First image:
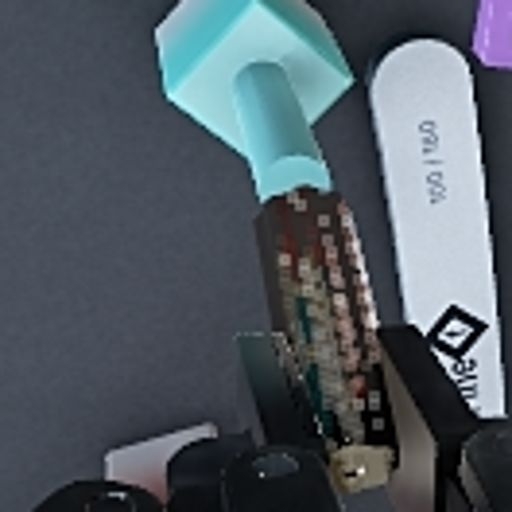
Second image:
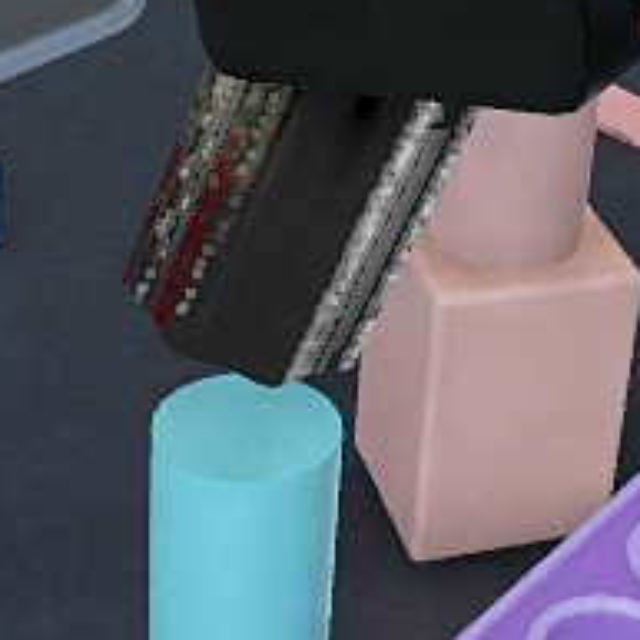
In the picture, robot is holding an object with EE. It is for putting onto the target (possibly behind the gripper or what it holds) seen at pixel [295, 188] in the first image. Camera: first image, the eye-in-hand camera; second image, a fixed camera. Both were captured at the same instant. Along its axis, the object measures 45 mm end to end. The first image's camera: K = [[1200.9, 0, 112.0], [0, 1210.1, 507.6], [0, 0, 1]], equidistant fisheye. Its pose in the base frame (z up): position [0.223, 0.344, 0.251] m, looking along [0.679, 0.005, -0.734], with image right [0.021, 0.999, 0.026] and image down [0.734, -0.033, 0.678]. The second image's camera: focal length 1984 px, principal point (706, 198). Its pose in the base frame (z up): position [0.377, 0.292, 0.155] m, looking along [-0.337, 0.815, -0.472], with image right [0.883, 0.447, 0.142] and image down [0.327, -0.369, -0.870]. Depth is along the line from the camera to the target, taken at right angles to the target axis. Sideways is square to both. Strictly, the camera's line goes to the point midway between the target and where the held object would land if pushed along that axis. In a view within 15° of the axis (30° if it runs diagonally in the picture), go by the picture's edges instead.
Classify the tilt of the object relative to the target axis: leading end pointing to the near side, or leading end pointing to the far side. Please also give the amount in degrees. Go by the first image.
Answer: near side, 18.7°
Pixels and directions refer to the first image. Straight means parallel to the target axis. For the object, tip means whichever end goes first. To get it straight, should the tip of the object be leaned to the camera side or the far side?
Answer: Lean it 18.7° to the far side.
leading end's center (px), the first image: (302, 218)
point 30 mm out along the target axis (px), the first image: (327, 287)
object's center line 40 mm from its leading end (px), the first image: (347, 440)
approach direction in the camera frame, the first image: [-0.03, -0.68, 0.73]
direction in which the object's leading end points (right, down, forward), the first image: [-0.07, -0.88, 0.47]
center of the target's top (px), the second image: (247, 425)
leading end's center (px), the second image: (249, 293)
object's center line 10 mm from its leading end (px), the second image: (303, 173)
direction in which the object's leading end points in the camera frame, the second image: [-0.44, 0.73, 0.53]
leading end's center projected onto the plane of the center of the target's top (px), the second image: (244, 428)
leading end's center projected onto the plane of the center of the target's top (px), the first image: (292, 188)
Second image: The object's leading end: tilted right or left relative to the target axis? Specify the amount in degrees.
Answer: left, 16.3°
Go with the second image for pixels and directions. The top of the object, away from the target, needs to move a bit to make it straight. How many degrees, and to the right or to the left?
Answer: 16.3° to the left
